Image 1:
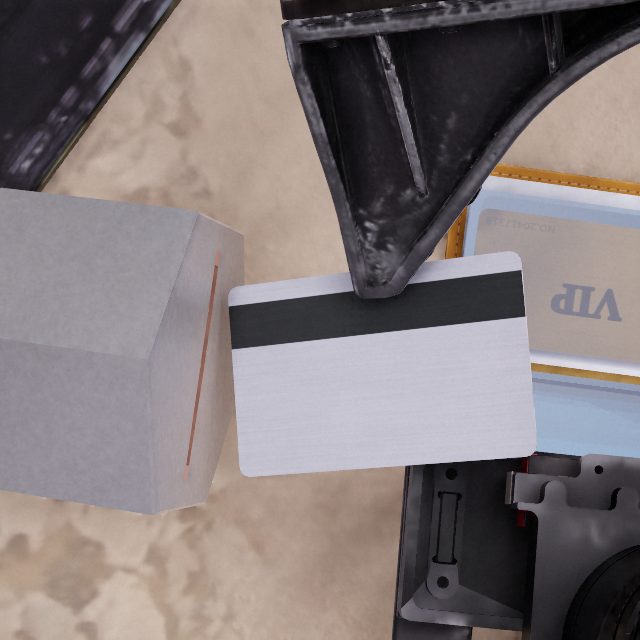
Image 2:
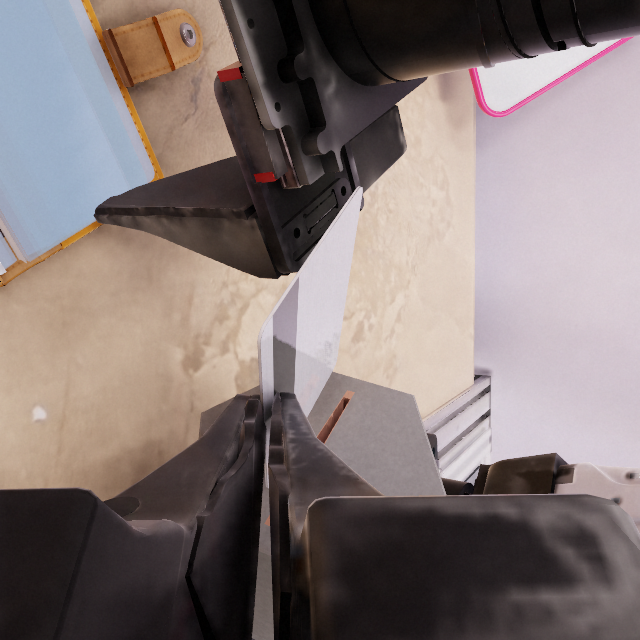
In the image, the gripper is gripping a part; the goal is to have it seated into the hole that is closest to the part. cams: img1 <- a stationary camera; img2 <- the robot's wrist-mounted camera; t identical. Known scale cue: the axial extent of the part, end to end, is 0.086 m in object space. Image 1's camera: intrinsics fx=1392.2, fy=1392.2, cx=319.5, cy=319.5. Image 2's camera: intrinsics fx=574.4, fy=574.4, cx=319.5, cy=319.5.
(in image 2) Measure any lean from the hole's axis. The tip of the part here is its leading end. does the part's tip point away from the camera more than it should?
yes
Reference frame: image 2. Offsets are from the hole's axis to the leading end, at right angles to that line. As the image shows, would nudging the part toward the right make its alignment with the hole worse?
No
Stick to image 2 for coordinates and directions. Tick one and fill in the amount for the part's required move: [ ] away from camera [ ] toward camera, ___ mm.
Toward camera, 6 mm
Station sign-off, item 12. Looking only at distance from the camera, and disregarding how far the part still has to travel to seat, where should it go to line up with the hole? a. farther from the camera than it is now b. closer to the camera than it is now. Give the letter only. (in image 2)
b
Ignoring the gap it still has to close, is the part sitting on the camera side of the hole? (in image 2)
No
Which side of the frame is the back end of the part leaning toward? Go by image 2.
Right
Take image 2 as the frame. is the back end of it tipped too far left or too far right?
right
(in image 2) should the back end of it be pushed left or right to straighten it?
left
